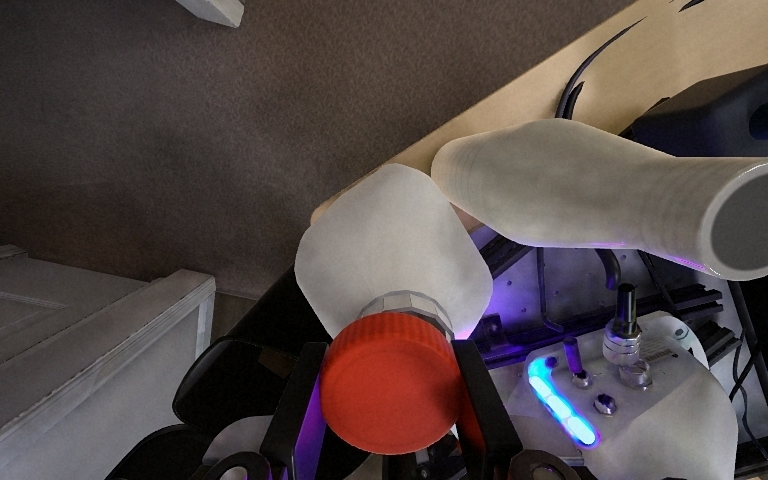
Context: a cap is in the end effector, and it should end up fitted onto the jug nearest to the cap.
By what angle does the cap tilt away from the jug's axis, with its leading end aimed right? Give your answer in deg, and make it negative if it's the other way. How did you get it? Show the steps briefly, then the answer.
Leading end at (390, 367)
10 mm back along its center line: (390, 392)
If it were straight, that would be at (391, 392)
The difference has a component of 0.9 px left
At about 3.62 px/mm, that's 0.9 / 3.62 = 0.2 mm
Its rear end leans asin(0.2 / 10) = 1° that way, so its leading end points right
So: 1
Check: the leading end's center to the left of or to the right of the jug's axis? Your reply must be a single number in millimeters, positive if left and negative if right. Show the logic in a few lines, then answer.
Leading end at (390, 367), jug at (405, 354)
Gap along the axis ≈ 5.8 mm
Pushed straight on, it lands at (389, 355)
Its miss has a component of 15.9 px left
Scale that way ≈ 3.06 px/mm
Offset = 15.9 / 3.06 = 5.2 mm
So: 5.2
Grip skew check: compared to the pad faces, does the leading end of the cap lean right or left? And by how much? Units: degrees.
0°
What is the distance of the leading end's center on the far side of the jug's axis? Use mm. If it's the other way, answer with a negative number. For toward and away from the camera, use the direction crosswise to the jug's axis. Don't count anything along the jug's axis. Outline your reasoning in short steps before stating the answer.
Leading end at (390, 367), jug at (405, 354)
Gap along the axis ≈ 5.8 mm
Pushed straight on, it lands at (389, 355)
Its miss has a component of 0.1 px to the far side
Scale that way ≈ 2.63 px/mm
Offset = 0.1 / 2.63 = 0.0 mm
So: 0.0
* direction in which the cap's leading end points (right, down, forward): [0.01, -0.27, 0.96]
